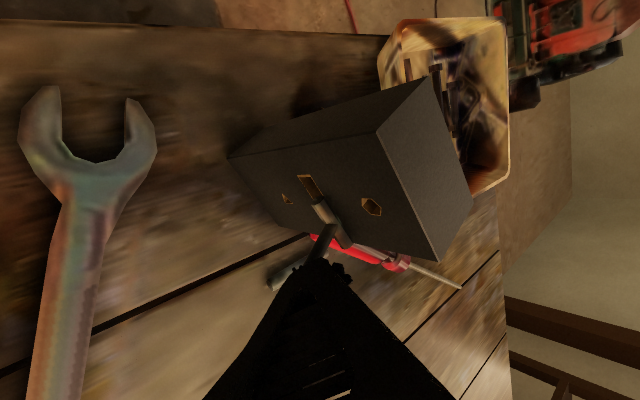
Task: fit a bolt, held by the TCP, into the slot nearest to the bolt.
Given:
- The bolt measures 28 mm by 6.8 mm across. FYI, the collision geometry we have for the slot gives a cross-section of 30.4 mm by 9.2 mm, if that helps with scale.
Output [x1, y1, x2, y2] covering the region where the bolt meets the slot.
[270, 130, 400, 260]
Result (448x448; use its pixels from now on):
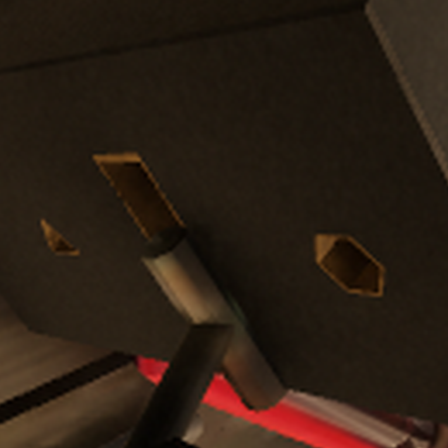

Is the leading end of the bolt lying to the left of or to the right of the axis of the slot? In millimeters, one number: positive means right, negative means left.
9.6

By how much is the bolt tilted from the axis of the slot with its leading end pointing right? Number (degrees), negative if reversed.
-9

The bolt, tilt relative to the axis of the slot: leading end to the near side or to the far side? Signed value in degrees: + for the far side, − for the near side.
14
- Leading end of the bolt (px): x=226, y=303
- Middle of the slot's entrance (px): x=177, y=251
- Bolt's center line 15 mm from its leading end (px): x=182, y=388
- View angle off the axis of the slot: 64°
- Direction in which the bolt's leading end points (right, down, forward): [0.40, -0.65, 0.65]
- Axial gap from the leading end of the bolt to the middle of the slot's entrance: 1.5 mm
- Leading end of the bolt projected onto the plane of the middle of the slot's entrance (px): x=233, y=296
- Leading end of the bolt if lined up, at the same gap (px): x=170, y=258
